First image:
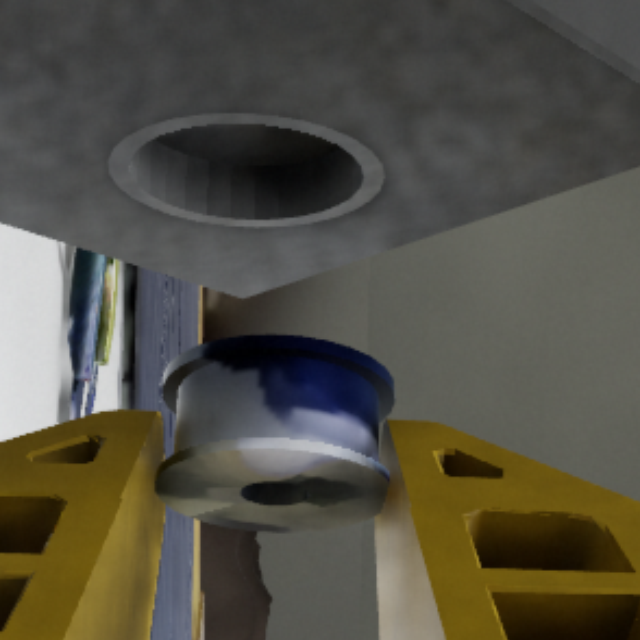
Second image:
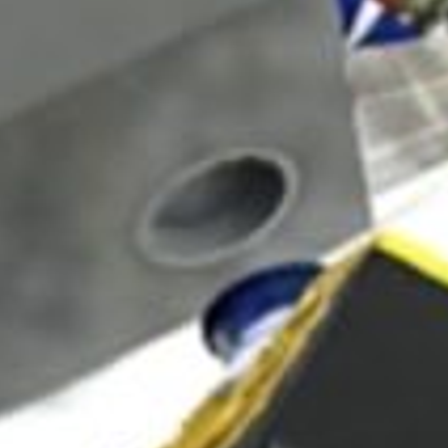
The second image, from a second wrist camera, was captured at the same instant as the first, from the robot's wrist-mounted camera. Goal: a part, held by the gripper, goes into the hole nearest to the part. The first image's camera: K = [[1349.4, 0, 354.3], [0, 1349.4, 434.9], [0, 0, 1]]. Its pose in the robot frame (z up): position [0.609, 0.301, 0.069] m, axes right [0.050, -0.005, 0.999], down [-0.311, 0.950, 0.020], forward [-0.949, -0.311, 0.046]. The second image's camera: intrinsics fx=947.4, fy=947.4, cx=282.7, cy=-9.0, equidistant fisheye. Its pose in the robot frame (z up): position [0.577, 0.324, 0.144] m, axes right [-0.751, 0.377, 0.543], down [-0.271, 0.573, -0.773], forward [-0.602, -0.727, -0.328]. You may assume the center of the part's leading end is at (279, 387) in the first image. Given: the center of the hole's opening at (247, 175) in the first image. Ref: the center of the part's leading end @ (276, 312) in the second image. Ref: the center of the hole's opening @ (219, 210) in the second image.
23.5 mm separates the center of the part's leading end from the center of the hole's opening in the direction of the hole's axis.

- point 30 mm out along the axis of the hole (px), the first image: (238, 463)
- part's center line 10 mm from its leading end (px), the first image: (275, 485)
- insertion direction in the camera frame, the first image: [0.01, -0.97, 0.22]
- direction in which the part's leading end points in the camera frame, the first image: [0.01, -0.92, 0.39]
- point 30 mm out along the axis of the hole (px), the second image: (305, 363)
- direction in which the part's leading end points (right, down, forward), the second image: [-0.31, -0.56, 0.77]
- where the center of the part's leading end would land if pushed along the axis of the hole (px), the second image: (208, 191)
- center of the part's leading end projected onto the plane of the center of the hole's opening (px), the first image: (284, 157)
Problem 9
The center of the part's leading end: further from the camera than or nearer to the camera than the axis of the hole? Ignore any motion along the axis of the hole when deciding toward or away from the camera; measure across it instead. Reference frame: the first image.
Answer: nearer
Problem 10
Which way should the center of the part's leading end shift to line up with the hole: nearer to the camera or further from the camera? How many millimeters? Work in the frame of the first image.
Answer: 5 mm further
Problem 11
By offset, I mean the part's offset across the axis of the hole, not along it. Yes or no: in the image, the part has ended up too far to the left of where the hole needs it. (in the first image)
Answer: No
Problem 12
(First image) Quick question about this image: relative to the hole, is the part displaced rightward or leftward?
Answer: It's displaced rightward.
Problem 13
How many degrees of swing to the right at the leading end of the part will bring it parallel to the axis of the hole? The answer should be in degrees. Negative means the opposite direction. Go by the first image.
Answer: -1.1
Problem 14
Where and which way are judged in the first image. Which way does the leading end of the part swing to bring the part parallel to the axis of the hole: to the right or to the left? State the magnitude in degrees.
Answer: 1.1 deg left
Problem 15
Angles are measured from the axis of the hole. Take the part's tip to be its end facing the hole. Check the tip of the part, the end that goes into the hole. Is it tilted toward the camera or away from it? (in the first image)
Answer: Away from it
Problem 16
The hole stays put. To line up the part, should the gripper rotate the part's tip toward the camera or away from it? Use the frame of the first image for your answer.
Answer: Rotate the tip 9.9° toward the camera.
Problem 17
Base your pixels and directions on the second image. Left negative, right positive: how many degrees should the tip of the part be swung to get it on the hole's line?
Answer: -6.9°
